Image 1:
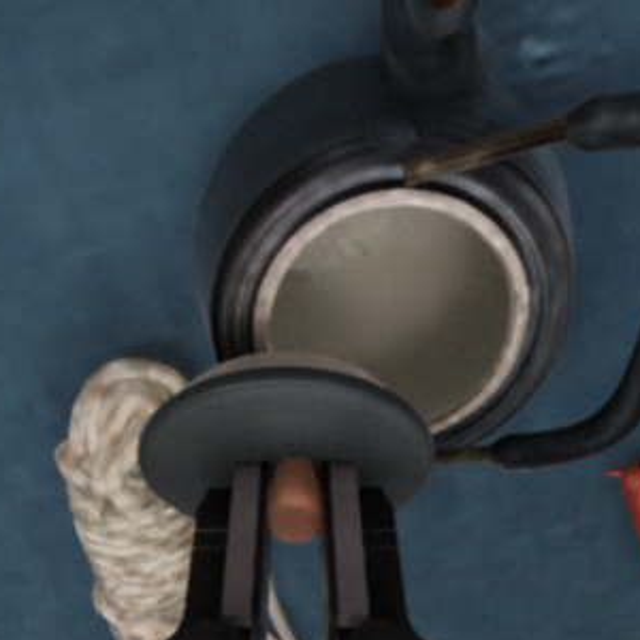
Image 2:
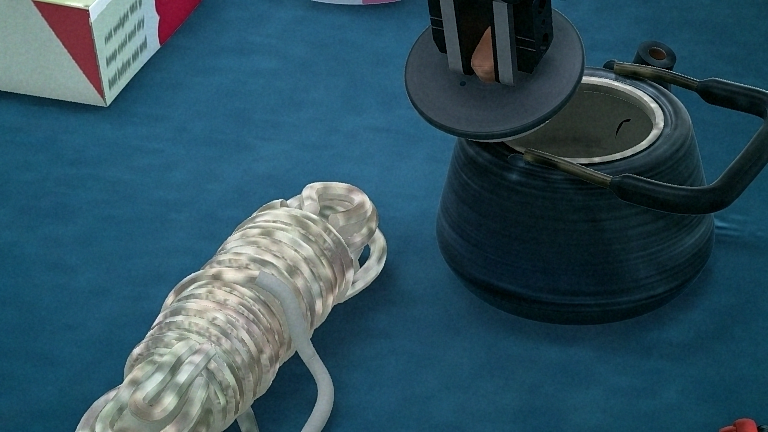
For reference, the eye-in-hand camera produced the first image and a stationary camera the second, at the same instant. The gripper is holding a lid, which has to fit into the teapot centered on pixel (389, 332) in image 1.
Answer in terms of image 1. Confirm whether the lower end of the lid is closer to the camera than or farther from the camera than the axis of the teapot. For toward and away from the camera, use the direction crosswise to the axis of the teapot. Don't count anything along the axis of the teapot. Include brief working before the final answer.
Image 1: leading end at (285, 423), teapot at (389, 332)
Image 2: leading end at (499, 88), teapot at (576, 117)
Let g be the gap along the axis, d the offset away from image 1's camera, and s the offset to the right in image 1
s ≈ -24.1 mm
In image 1 it looks 13.0 mm out along the axis: 0.46 g + 0.88 d + 0.14 s = 13.0
In image 2 it looks 9.5 mm out along the axis: 0.86 g - 0.48 d - 0.14 s = 9.5
Solving: g = 13.6 mm, d = 11.5 mm
Answer: Farther
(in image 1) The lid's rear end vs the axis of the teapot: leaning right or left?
Left
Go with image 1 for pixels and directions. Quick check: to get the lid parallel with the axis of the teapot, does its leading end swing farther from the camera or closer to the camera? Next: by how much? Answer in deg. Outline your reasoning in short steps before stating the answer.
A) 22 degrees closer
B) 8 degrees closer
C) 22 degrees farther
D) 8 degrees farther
If it were straight, the lid would be seen about 33° from end-on
It's seen about 55° from end-on
Its rear end leans 55 - 33 = 22° farther from the camera, so its leading end points closer to the camera
Answer: C
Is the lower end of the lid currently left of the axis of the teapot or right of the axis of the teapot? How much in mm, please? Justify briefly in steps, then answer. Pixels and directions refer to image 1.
Leading end at (285, 423), teapot at (389, 332)
Gap along the axis ≈ 13.5 mm
Pushed straight in, it lands at (286, 391)
Its miss has a component of 107.7 px left
Scale that way ≈ 4.47 px/mm
Offset = 107.7 / 4.47 = 24.1 mm
Answer: 24.1 mm left
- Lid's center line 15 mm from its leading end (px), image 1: (285, 483)
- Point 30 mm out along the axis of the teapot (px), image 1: (405, 406)
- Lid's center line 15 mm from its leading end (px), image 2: (492, 59)
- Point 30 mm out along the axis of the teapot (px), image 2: (578, 40)
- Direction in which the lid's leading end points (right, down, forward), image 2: [0.18, 0.61, 0.77]
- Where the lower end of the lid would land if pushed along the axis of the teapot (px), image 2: (499, 122)
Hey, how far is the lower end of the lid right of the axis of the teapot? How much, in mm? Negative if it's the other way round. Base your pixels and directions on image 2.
-26.5
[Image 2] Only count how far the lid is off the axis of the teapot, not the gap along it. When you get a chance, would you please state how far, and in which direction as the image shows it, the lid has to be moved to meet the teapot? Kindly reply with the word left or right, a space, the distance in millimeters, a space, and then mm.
right 26.5 mm
